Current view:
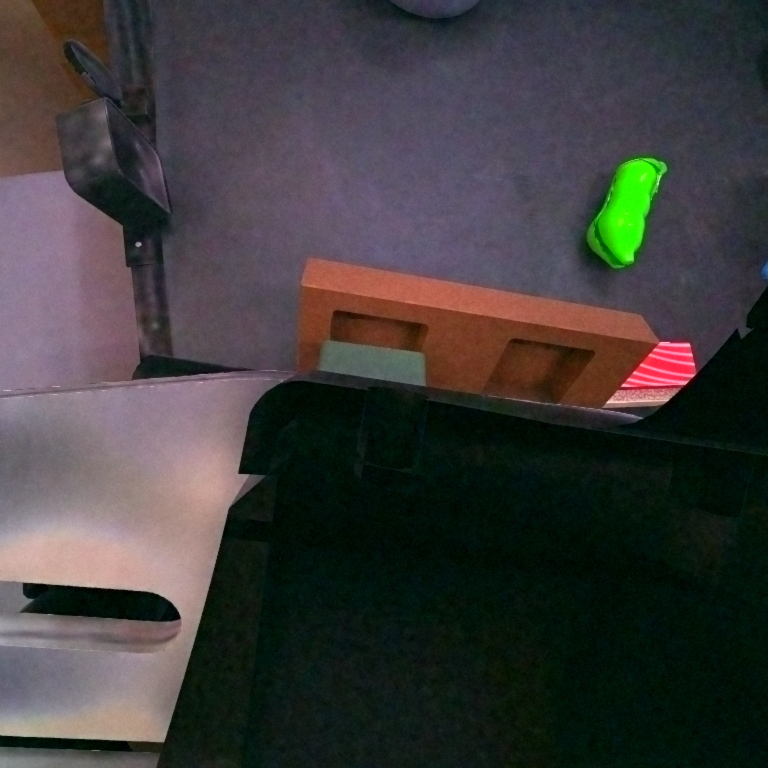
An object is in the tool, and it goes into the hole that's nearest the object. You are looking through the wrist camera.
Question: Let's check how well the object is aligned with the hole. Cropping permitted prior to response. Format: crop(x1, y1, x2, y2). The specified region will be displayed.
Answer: crop(260, 260, 440, 440)
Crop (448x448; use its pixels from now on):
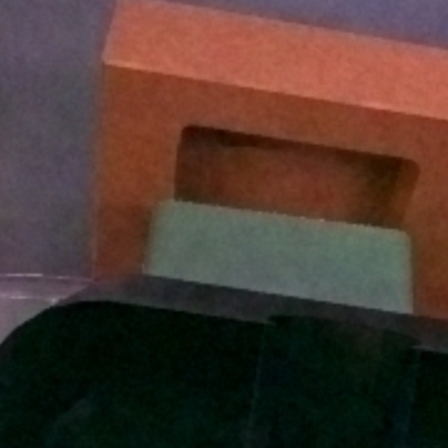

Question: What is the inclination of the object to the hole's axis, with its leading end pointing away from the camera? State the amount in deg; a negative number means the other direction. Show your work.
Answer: Leading end at (269, 294)
10 mm back along its center line: (265, 346)
If it were straight, that would be at (267, 342)
The difference has a component of 4.4 px further from the camera
At about 4.45 px/mm, that's 4.4 / 4.45 = 1.0 mm
Its back end leans asin(1.0 / 10) = 6° that way, so its leading end points nearer to the camera
Answer: -6

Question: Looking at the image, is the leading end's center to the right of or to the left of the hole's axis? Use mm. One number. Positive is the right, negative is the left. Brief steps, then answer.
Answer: Leading end at (269, 294), hole at (283, 233)
Gap along the axis ≈ 16.6 mm
Pushed straight in, it lands at (273, 223)
Its miss has a component of 10.5 px to the left
Scale that way ≈ 5.96 px/mm
Offset = 10.5 / 5.96 = 1.8 mm
Answer: -1.8

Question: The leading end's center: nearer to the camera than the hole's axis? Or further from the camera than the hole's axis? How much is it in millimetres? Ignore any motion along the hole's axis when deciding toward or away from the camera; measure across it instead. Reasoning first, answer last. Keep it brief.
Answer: Leading end at (269, 294), hole at (283, 233)
Gap along the axis ≈ 16.6 mm
Pushed straight in, it lands at (273, 223)
Its miss has a component of 9.0 px nearer to the camera
Scale that way ≈ 4.46 px/mm
Offset = 9.0 / 4.46 = 2.0 mm
Answer: nearer, 2.0 mm

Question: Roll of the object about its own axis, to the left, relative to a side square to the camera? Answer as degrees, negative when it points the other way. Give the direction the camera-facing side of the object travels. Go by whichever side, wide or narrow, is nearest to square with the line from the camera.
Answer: -4

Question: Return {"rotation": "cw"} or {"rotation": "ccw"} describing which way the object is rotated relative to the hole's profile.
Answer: {"rotation": "ccw"}

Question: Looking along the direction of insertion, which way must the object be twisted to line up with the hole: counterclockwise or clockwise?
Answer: clockwise
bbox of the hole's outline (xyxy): [160, 122, 423, 324]
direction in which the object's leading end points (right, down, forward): [0.04, -0.79, 0.62]
